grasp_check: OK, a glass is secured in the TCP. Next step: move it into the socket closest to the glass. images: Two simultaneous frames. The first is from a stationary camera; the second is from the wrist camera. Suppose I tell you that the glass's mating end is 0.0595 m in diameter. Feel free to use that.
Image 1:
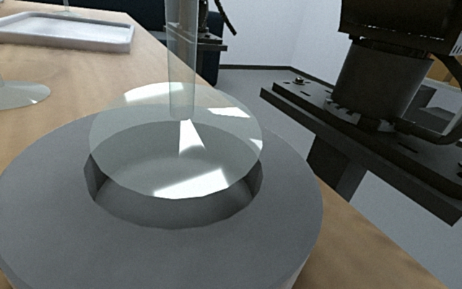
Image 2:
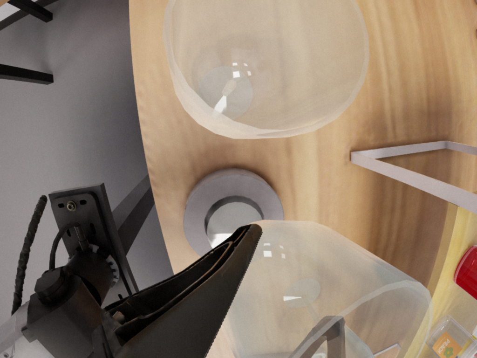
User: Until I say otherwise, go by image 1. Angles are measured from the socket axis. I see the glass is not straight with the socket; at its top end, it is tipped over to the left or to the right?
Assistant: It is tipped to the left.
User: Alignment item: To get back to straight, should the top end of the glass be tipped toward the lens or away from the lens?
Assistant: The top end should be tipped 13° away from the lens.
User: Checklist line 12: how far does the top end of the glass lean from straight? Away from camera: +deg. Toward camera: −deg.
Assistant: -13°
